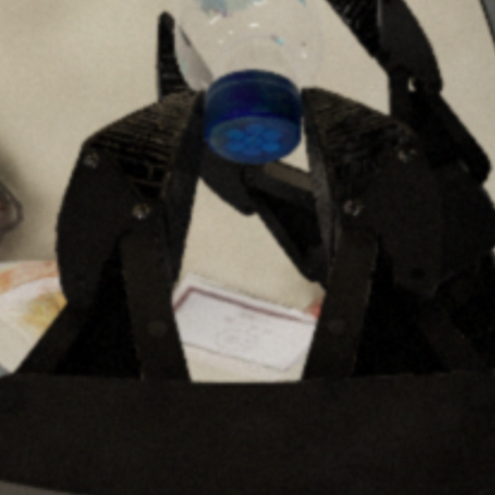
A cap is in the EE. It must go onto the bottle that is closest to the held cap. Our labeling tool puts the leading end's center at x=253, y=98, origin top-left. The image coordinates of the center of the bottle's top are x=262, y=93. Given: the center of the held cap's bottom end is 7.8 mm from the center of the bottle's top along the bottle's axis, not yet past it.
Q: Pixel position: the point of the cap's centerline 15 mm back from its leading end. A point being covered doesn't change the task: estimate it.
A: x=253, y=136

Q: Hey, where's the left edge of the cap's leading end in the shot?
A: x=206, y=102

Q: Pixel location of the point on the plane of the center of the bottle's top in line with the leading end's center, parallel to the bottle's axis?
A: x=250, y=86

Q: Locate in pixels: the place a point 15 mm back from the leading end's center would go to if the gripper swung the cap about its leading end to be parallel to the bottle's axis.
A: x=258, y=124

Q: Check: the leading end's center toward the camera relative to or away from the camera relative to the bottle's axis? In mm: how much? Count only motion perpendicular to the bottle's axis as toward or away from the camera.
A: Toward, 3.8 mm

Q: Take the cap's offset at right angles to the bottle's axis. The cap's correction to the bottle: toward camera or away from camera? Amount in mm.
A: Away from camera, 3.8 mm.

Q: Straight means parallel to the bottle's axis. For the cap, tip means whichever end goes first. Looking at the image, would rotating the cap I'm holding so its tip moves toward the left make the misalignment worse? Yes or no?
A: No

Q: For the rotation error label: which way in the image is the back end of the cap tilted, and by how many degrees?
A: Left, 9°

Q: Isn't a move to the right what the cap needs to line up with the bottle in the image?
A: Yes

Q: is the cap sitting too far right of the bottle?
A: no

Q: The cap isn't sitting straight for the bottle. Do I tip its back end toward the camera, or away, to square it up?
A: Toward
